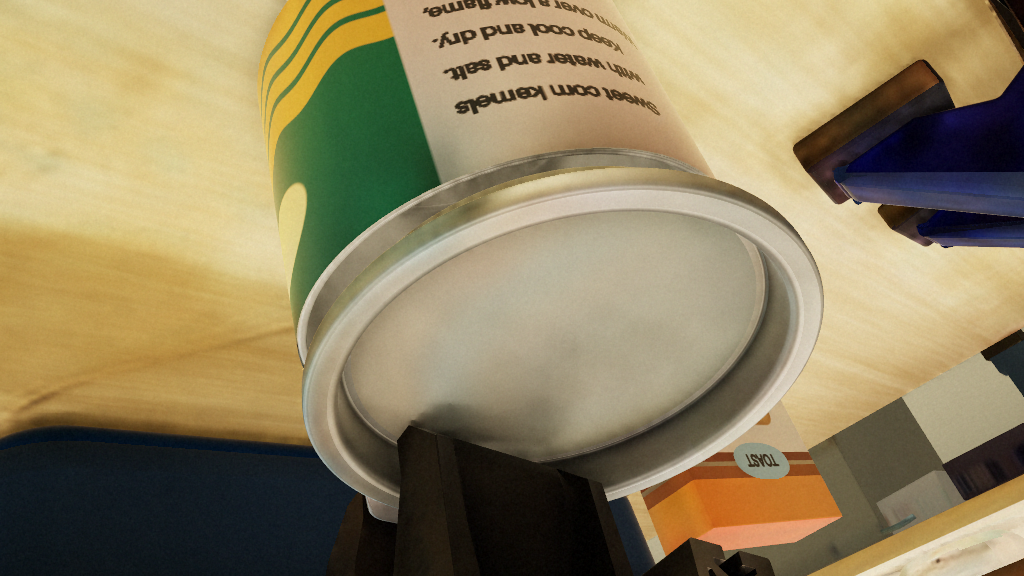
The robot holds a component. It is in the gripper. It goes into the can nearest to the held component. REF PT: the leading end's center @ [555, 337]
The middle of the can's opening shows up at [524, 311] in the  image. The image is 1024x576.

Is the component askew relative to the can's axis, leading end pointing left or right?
right
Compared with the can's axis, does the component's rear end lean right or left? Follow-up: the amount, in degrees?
2.8 degrees left
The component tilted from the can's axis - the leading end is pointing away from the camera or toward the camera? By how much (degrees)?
9.3 degrees away
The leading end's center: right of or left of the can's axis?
right
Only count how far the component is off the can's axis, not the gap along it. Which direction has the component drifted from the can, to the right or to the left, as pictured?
It has drifted to the right.
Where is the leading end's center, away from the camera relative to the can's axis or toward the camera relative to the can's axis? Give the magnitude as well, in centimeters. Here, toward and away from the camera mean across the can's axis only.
0.41 cm toward
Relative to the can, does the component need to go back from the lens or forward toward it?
Back from the lens, 4.1 mm.
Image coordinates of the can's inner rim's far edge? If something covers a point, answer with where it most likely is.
[557, 395]
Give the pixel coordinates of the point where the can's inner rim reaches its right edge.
[727, 237]
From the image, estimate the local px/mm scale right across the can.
6.9
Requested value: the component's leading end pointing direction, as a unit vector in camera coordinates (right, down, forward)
[-0.20, -0.72, 0.67]
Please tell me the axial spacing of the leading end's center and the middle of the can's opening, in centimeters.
0.80
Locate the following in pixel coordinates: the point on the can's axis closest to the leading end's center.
[541, 358]
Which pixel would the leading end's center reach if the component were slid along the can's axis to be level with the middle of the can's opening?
[538, 290]
